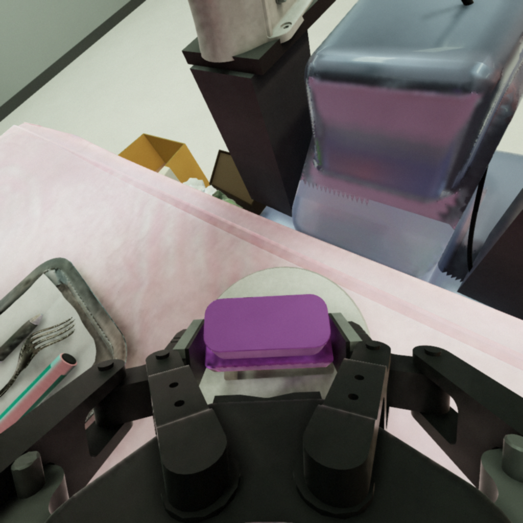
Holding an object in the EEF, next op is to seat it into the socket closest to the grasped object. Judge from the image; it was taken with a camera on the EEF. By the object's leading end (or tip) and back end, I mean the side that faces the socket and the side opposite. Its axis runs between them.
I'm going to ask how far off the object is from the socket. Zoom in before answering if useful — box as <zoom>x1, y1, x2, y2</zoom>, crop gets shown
<zoom>180, 290, 410, 520</zoom>
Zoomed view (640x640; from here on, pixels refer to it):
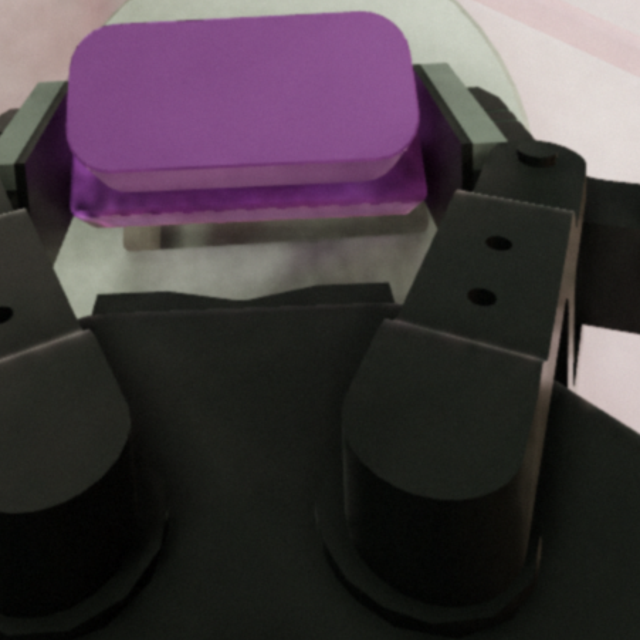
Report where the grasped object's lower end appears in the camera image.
(246, 139)
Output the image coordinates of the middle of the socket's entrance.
(265, 160)
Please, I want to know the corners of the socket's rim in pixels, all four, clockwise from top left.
(128, 101), (407, 69), (430, 232), (122, 252)
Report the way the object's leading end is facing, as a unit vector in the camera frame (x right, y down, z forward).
[0.05, 0.46, 0.89]
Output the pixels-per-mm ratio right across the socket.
4.5
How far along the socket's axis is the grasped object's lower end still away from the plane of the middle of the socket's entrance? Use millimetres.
11.6 mm
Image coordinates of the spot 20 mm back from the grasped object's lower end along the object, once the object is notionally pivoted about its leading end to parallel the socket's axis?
(217, 113)
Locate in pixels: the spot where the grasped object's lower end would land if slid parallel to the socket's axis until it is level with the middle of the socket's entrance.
(260, 151)
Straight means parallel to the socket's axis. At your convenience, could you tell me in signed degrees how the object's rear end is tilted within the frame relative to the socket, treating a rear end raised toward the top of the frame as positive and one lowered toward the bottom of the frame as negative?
-2°
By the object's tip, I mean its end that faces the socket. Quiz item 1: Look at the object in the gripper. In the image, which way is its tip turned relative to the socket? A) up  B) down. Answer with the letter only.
A
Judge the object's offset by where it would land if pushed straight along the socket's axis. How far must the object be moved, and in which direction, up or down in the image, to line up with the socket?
1.9 mm down
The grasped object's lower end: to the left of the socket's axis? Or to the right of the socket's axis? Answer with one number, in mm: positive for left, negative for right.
1.1
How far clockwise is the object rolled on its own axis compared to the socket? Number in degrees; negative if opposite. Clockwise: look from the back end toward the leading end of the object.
0
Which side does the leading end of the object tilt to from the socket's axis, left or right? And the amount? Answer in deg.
Left, 14°
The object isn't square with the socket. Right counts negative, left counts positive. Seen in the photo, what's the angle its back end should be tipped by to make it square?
14°
